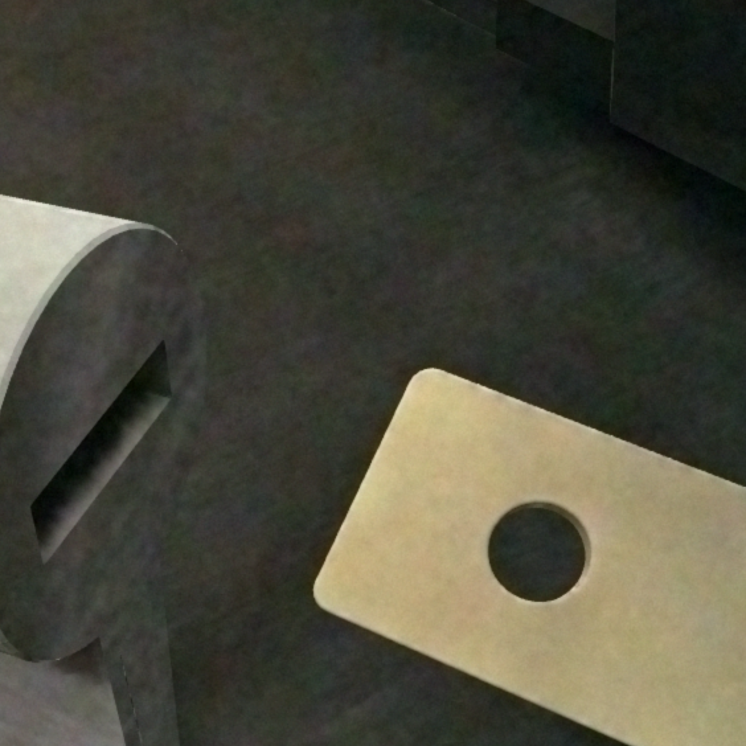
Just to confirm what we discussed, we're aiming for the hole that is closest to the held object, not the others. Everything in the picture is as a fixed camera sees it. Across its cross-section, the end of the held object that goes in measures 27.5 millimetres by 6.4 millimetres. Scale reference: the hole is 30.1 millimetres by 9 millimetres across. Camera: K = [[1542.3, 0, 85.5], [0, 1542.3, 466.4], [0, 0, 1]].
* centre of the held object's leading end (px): (360, 485)
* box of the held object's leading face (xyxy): [306, 363, 412, 602]

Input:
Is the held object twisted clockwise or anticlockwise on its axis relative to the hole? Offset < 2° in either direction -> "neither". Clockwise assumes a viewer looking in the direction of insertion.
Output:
anticlockwise

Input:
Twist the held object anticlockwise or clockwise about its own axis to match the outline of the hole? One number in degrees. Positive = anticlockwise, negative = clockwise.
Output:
-39
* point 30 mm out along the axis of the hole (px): (356, 518)

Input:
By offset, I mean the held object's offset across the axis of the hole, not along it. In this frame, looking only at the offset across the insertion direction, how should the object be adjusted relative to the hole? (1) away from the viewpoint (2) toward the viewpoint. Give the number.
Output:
2

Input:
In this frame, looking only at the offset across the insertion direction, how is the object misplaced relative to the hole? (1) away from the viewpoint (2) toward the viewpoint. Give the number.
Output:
1
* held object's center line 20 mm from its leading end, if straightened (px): (550, 536)

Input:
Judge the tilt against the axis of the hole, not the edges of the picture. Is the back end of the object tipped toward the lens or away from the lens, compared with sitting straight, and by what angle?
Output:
Away from the lens, 12°

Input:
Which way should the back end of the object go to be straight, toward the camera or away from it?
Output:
Toward the camera, by 12°.
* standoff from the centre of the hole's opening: 29 mm
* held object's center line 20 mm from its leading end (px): (544, 562)
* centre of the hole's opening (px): (105, 448)
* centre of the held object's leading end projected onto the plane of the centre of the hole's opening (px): (119, 420)
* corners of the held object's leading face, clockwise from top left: (411, 363), (412, 373), (311, 602), (306, 601)
